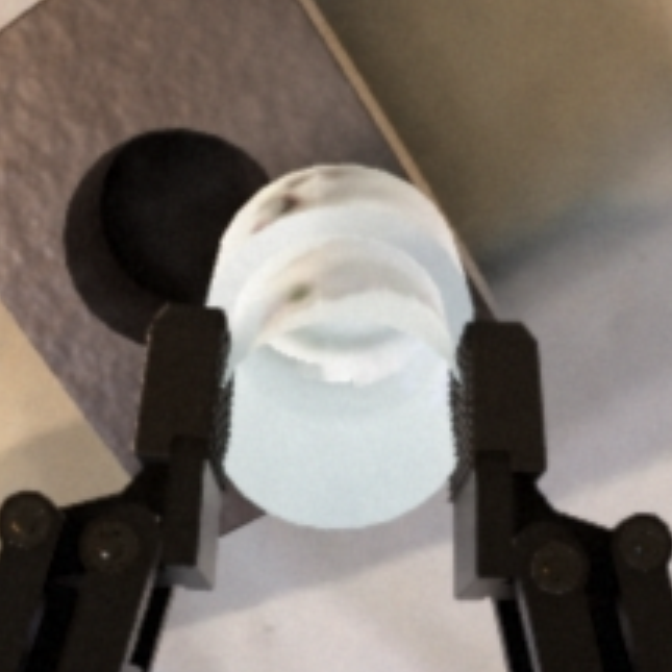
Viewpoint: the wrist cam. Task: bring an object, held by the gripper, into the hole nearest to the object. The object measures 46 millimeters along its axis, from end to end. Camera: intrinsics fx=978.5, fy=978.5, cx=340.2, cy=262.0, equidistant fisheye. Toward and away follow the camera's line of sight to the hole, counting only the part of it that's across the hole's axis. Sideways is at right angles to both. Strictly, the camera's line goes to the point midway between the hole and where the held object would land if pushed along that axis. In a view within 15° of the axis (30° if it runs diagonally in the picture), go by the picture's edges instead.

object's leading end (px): (337, 272)
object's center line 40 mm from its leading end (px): (336, 409)
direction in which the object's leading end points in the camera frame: [0.00, -0.41, 0.91]
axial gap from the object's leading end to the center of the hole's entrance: 11 mm
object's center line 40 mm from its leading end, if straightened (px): (332, 366)
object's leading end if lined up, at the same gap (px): (162, 259)
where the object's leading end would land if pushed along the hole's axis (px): (338, 255)

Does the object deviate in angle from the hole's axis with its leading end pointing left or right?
left

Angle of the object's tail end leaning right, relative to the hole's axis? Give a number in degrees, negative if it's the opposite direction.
4

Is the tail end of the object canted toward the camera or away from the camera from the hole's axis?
away

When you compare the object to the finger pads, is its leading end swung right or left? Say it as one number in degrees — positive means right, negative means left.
0

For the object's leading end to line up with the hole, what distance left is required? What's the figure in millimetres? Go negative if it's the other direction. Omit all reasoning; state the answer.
27

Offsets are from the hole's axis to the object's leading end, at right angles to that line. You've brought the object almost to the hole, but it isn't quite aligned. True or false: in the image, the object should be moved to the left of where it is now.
True
